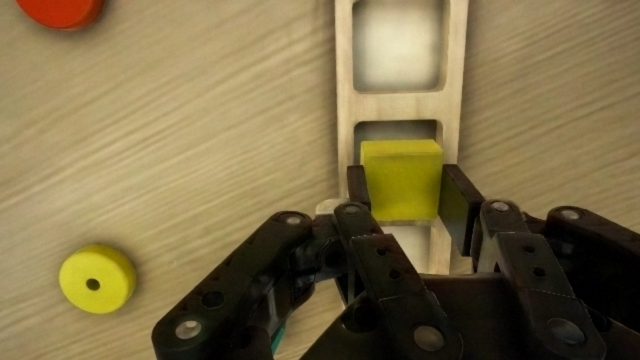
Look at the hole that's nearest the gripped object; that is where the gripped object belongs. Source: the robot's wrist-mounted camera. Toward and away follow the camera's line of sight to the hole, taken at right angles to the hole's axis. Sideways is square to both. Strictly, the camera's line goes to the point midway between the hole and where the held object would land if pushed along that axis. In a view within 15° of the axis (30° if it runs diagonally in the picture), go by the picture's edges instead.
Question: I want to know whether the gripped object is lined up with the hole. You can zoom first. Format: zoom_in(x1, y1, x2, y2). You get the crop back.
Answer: zoom_in(280, 60, 470, 250)
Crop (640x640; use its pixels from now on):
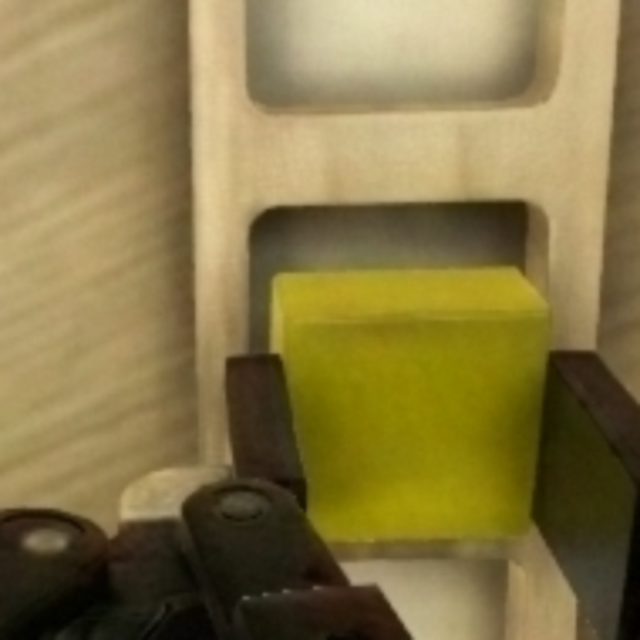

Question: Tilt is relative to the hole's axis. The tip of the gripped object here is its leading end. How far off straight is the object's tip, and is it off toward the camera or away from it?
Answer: 6°, toward the camera

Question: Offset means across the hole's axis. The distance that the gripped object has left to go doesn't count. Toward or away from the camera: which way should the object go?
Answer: Toward the camera

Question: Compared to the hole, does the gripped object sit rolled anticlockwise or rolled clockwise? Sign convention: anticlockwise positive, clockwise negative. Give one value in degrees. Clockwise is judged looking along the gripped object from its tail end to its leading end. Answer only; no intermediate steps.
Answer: 0
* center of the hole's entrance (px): x=395, y=348
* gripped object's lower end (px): x=388, y=379
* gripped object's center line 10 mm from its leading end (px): x=402, y=409
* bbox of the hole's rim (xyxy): [247, 199, 552, 486]
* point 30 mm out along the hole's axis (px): x=435, y=416
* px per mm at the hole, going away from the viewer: 7.1
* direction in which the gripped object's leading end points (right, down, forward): [0.00, -0.40, 0.91]
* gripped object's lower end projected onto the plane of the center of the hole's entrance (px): x=384, y=370
